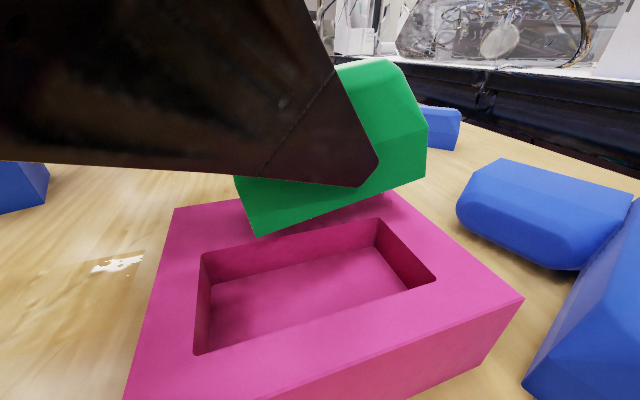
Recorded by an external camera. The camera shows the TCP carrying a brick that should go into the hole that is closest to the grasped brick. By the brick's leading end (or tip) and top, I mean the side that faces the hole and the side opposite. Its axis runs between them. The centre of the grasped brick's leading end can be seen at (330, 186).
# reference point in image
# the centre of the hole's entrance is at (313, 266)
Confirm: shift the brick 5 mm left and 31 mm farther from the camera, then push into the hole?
Not yet. That move goes the wrong way. Swing the brick's top 10° right, pivoting on its leading end. Shift the brick 5 mm left and 31 mm closer to the camera. Then guide it straight in.

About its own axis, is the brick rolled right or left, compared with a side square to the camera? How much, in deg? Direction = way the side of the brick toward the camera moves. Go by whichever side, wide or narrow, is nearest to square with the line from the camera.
18° right

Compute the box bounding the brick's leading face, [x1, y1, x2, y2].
[245, 151, 427, 238]

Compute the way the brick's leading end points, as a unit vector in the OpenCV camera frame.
[0.17, 0.83, 0.53]

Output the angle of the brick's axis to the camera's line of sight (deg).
61

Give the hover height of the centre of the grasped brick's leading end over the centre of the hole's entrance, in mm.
12

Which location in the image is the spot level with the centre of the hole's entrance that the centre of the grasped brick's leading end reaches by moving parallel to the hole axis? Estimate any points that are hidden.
(329, 211)

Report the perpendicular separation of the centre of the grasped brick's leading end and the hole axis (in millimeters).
31
